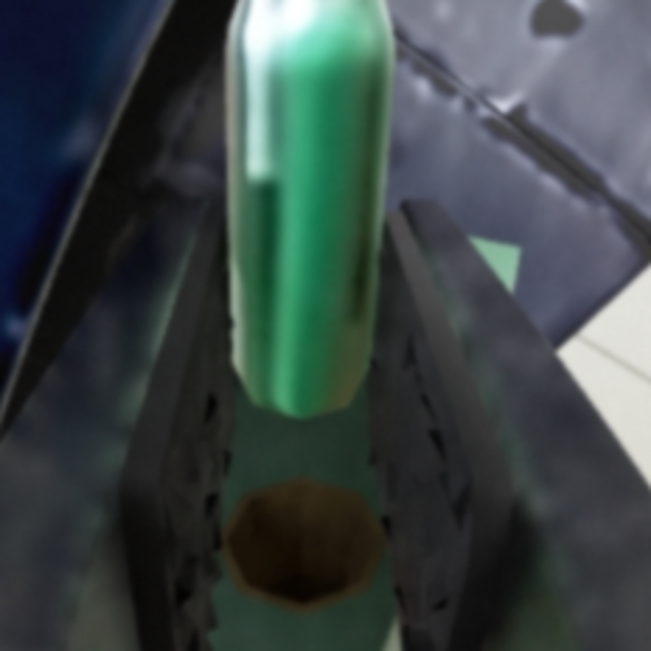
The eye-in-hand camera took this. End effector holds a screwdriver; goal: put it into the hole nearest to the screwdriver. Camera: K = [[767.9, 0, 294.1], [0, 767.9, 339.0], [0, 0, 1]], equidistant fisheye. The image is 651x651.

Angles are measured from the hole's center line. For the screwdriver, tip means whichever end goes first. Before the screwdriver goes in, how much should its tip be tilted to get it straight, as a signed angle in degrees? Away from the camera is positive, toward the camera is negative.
-1.5°

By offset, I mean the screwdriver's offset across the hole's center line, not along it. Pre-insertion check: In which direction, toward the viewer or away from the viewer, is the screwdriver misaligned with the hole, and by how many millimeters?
Away from the viewer, 1.9 mm

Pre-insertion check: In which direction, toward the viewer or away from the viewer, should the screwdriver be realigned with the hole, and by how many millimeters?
Toward the viewer, 1.9 mm

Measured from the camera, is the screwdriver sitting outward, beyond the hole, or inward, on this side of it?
Outward

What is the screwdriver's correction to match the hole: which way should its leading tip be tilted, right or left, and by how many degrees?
Right, 1.5 degrees

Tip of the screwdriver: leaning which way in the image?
Left

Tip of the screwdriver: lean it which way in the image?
Right
